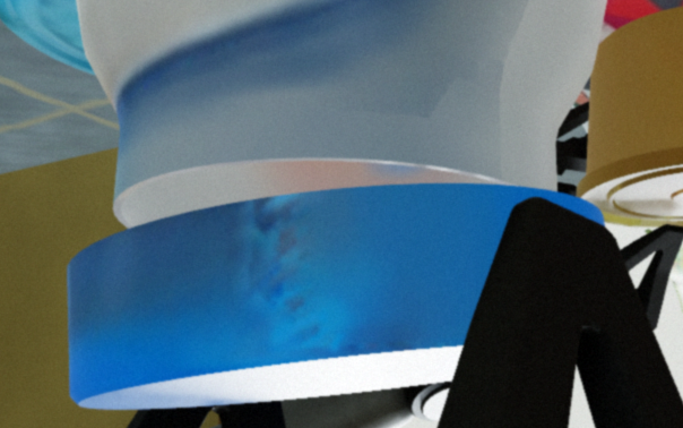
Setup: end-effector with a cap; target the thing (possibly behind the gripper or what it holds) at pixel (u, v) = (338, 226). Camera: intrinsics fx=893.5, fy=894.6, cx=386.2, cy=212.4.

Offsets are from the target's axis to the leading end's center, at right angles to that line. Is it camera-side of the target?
Yes.
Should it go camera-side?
No.
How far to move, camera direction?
12 mm away from the camera.
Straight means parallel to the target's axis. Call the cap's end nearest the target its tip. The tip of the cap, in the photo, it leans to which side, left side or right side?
left
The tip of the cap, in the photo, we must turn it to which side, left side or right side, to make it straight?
right
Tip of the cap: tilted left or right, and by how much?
Left by 7°
